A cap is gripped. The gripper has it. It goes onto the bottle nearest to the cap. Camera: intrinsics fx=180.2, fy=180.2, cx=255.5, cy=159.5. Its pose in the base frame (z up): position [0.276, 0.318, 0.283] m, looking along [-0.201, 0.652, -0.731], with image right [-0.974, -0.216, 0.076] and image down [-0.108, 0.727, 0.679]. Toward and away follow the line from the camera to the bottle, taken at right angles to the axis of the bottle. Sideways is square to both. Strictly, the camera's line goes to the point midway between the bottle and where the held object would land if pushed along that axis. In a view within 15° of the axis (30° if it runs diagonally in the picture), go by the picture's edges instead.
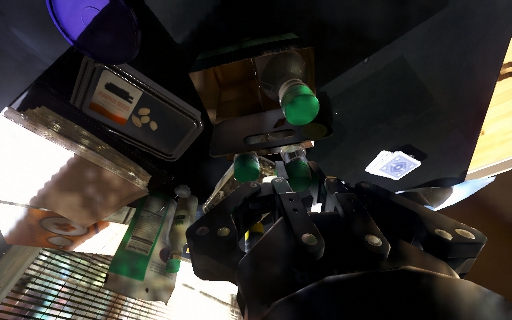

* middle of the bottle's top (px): [297, 164]
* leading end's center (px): [295, 169]
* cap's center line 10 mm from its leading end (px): [296, 177]
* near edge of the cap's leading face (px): [292, 160]
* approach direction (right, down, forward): [-0.08, -0.68, 0.73]
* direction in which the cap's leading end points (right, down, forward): [0.02, -0.76, 0.65]
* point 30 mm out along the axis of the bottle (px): [305, 189]
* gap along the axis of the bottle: 0.0056 m
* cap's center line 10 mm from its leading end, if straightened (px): [297, 177]
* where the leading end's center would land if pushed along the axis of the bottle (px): [293, 164]
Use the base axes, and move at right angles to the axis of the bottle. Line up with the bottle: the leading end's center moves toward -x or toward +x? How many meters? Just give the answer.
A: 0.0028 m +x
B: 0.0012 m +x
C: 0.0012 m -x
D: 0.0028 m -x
D
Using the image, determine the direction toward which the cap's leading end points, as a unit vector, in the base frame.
[-0.06, -0.13, -0.99]
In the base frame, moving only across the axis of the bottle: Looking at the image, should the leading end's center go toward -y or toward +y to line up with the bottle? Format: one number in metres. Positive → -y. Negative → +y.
0.0014
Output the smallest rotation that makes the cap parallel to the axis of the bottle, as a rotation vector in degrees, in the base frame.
[7, -4, 0]
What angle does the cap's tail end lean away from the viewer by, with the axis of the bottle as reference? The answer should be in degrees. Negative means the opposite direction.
4
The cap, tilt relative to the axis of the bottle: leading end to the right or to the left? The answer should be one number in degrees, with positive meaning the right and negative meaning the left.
7
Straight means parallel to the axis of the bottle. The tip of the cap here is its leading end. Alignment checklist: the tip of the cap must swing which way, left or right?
left
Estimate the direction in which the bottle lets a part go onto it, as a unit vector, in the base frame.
[0.00, 0.00, -1.00]
